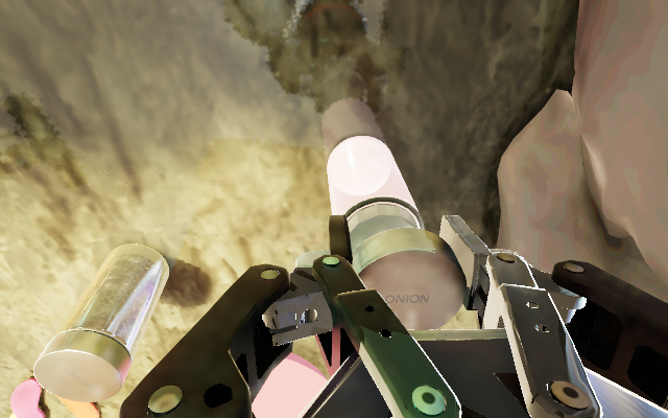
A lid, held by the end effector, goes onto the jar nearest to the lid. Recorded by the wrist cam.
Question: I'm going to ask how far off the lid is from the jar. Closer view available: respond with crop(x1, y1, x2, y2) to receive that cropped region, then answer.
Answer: crop(300, 120, 510, 330)
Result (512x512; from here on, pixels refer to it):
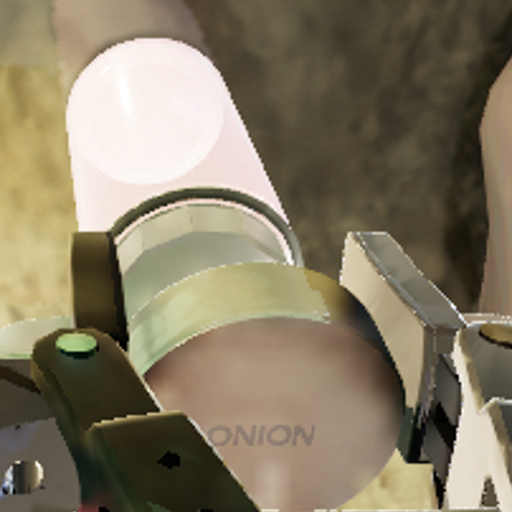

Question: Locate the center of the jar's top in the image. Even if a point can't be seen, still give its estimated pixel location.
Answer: [203, 314]

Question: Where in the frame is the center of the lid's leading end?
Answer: [243, 376]

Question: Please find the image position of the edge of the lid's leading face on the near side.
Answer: [212, 267]

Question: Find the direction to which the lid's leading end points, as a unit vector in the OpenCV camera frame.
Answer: [-0.05, -0.51, 0.86]

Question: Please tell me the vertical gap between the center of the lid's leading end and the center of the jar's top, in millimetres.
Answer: 30.0 mm

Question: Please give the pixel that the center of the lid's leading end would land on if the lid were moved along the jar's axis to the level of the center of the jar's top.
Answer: [210, 268]

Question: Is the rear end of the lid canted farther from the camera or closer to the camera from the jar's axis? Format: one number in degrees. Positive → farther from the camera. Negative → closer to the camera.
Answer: -0.8

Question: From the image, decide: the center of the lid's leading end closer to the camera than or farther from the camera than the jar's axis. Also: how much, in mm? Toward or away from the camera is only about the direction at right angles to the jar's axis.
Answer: Closer, 9.8 mm

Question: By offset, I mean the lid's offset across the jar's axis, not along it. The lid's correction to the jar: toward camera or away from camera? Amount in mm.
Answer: Away from camera, 9.8 mm.
